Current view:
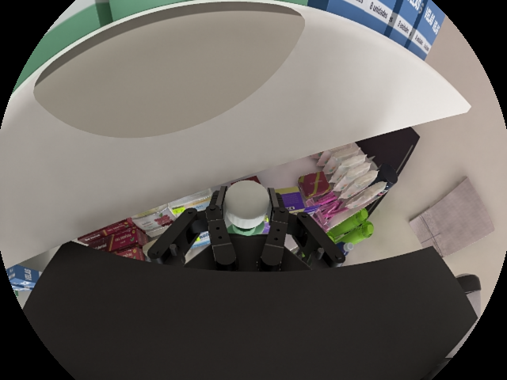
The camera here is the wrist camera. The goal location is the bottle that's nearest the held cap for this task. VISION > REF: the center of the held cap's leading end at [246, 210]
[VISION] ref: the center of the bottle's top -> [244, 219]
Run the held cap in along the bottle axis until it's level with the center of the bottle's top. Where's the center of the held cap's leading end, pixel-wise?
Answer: [244, 228]

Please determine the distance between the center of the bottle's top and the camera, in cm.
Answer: 26.4 cm

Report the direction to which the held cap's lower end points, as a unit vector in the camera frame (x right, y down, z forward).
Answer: [-0.08, 0.42, 0.90]

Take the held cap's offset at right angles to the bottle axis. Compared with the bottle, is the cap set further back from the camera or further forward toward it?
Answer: Further forward

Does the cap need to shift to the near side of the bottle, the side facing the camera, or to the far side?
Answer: far

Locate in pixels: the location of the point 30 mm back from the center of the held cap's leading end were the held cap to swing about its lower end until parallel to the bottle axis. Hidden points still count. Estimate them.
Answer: [247, 198]

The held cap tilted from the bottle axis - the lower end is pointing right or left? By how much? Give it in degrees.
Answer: 0°

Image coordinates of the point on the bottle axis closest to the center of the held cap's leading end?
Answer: [246, 199]
